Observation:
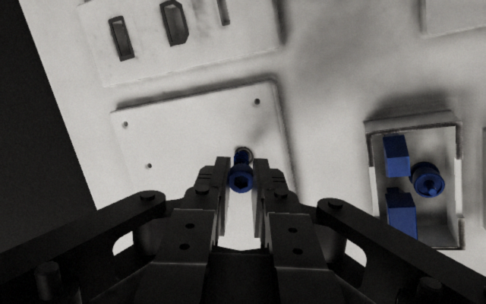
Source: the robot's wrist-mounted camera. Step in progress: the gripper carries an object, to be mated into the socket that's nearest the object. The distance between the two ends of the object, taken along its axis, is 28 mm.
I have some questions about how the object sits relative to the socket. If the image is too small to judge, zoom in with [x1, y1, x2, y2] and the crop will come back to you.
[200, 110, 300, 210]
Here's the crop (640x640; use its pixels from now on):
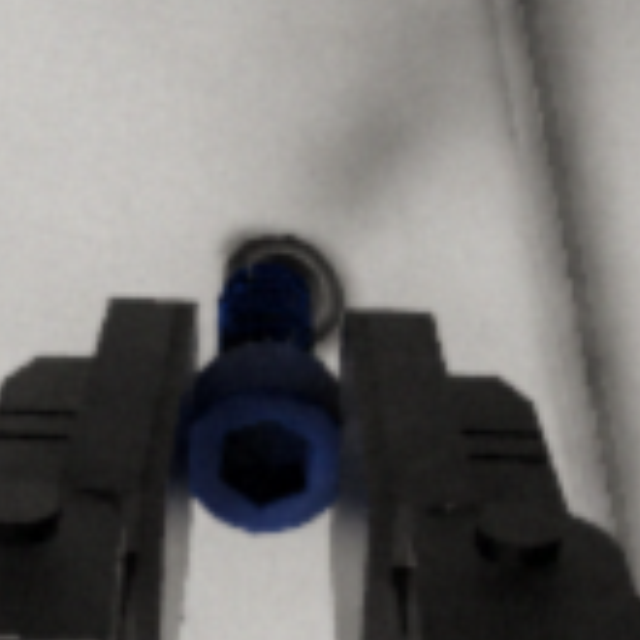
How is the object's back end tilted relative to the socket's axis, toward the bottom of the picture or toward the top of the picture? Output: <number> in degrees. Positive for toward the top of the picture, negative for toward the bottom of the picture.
-4
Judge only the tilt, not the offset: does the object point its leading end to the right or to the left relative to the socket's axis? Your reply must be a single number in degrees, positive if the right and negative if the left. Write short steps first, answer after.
Leading end at [265, 301]
20 mm back along its center line: [265, 411]
If it were straight, that would be at [187, 389]
The difference has a component of 74.4 px to the right
At about 12.13 px/mm, that's 74.4 / 12.13 = 6.1 mm
Its back end leans asin(6.1 / 20) = 18° that way, so its leading end points to the left
So: -18
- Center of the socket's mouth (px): [281, 294]
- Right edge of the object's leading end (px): [312, 300]
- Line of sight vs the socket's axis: 27°
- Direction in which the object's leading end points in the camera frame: [-0.01, -0.41, 0.91]
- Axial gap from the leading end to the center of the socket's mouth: 9.6 mm
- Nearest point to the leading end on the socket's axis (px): [249, 331]
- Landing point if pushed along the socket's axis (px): [297, 265]
